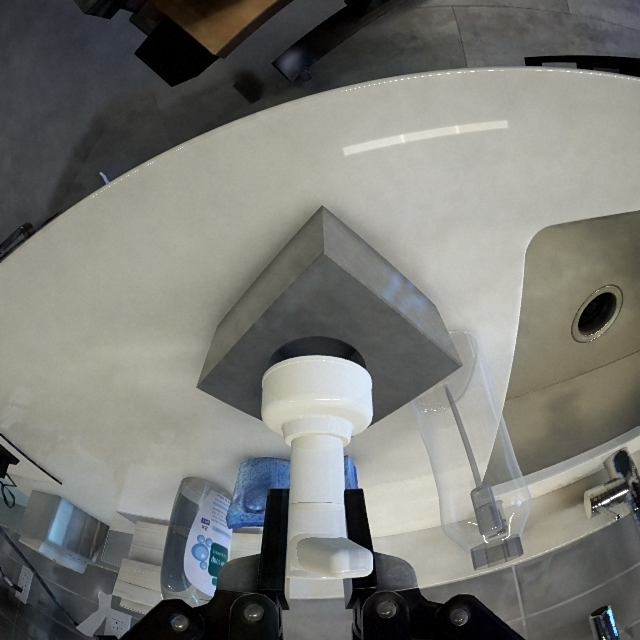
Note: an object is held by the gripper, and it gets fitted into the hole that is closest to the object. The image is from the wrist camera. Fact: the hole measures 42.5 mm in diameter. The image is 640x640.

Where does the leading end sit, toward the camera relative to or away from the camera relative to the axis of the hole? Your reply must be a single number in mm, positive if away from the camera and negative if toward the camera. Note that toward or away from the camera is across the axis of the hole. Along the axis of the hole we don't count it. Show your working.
Leading end at (316, 385), hole at (316, 373)
Gap along the axis ≈ 12.9 mm
Pushed straight in, it lands at (316, 361)
Its miss has a component of 12.5 px toward the camera
Scale that way ≈ 1.65 px/mm
Offset = 12.5 / 1.65 = 7.6 mm
Final answer: -7.6
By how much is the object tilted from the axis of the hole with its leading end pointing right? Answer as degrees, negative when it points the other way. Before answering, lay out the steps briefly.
Leading end at (316, 385)
50 mm back along its center line: (316, 517)
If it were straight, that would be at (317, 510)
The difference has a component of 1.5 px left
At about 3.27 px/mm, that's 1.5 / 3.27 = 0.5 mm
Its back end leans asin(0.5 / 50) = 1° that way, so its leading end points right
Final answer: 1
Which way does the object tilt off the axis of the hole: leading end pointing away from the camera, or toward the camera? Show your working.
If it were straight, the object would be seen about 49° from end-on
It's seen about 62° from end-on
Its back end leans 62 - 49 = 13° away from the camera, so its leading end points toward the camera
Final answer: toward
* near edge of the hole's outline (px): (316, 336)
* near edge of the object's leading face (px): (316, 354)
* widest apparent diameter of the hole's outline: 99 px
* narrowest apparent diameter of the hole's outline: 68 px
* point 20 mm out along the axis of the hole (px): (316, 411)
